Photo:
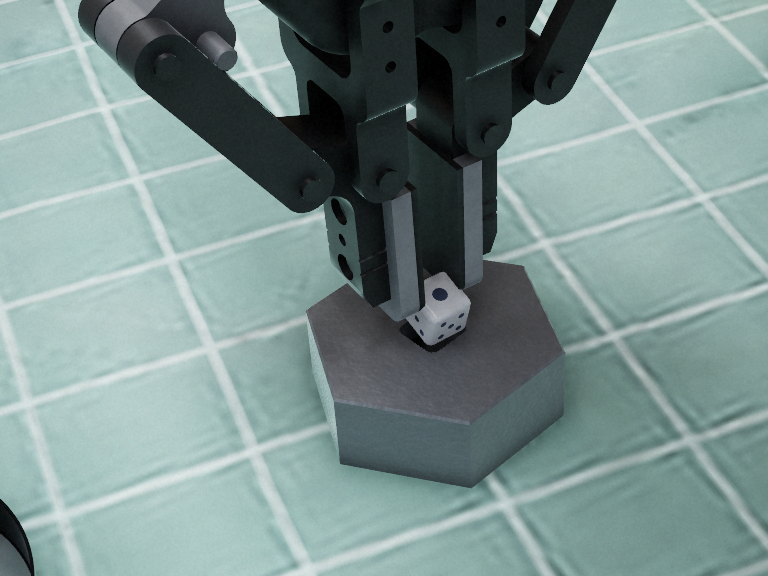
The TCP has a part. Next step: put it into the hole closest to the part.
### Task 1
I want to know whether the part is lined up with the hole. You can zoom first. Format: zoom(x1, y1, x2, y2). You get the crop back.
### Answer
zoom(400, 250, 530, 380)
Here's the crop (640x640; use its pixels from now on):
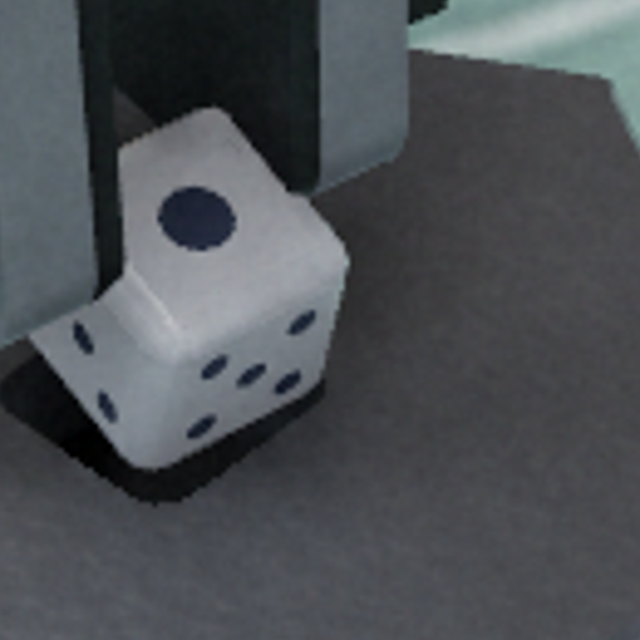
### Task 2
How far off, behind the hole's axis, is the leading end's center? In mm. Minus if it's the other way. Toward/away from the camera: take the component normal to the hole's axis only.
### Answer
0
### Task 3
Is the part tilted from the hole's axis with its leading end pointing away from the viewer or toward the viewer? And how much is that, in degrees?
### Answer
12.9° away
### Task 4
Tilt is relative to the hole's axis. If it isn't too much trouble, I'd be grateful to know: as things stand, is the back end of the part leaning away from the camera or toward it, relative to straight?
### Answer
Toward
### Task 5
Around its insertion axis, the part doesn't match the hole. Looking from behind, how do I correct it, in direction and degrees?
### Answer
Counter-clockwise by 9.6°
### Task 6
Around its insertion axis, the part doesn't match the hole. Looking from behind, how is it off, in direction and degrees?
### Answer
Clockwise by 9.6°
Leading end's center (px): (167, 356)
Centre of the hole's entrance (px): (161, 389)
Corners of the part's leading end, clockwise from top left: (2, 320), (196, 222), (332, 392), (137, 493)
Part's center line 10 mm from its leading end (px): (193, 236)
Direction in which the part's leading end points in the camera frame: [-0.10, 0.58, 0.81]
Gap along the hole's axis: 2 mm
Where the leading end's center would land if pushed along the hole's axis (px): (168, 389)
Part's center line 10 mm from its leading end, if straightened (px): (160, 200)
